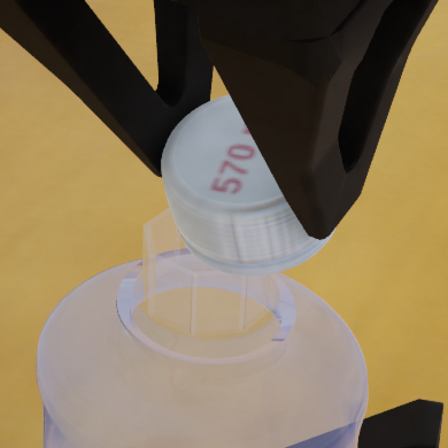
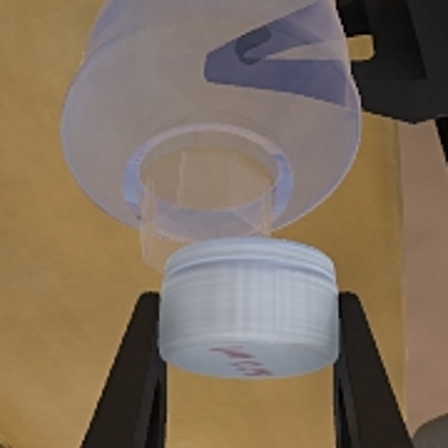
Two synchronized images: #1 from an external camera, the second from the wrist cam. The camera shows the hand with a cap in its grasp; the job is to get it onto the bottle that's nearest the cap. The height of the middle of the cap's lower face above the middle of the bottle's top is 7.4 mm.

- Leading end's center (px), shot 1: (259, 213)
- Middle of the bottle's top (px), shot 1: (210, 236)
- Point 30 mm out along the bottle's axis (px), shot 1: (216, 105)
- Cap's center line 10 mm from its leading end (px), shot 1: (252, 179)
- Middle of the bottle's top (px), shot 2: (204, 248)
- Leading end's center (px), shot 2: (249, 268)
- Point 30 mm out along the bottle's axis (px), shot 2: (198, 379)
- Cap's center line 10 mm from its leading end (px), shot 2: (249, 318)
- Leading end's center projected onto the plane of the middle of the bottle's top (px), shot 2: (249, 238)
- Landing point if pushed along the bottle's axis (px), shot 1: (257, 244)

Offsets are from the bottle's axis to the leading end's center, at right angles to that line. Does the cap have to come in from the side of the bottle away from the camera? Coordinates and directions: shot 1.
No

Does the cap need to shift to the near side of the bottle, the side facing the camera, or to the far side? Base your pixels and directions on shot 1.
far

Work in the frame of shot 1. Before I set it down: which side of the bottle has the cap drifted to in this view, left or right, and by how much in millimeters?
Right, 9 millimeters

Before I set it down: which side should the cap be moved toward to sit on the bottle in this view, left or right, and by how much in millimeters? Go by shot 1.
Left, 9 millimeters

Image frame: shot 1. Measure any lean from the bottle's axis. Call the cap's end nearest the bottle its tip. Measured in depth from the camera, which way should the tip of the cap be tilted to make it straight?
Toward the camera

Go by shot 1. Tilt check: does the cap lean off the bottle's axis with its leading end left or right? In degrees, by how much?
9.8° right

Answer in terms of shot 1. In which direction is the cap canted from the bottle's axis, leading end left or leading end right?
Right

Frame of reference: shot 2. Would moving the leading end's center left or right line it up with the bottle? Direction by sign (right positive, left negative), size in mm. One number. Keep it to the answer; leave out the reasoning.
-9
